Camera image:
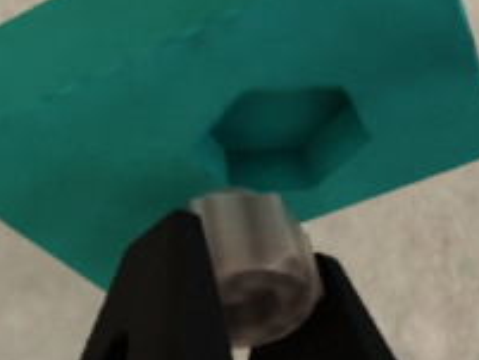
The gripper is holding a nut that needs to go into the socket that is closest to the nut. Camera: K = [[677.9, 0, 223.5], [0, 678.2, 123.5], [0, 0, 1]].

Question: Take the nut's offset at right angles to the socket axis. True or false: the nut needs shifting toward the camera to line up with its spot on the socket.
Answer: True
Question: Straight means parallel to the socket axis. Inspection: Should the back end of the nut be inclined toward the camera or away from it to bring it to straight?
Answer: The back end should be inclined 5° away from the camera.
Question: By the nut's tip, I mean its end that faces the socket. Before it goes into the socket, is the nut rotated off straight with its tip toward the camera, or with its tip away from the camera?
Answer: It's rotated with its tip away from the camera.
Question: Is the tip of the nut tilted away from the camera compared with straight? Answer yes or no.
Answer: yes
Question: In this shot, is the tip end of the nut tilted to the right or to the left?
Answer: It's tilted to the left.
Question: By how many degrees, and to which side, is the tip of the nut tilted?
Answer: 2° to the left
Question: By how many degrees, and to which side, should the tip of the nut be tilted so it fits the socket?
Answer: 2° to the right
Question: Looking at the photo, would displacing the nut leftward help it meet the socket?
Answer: No
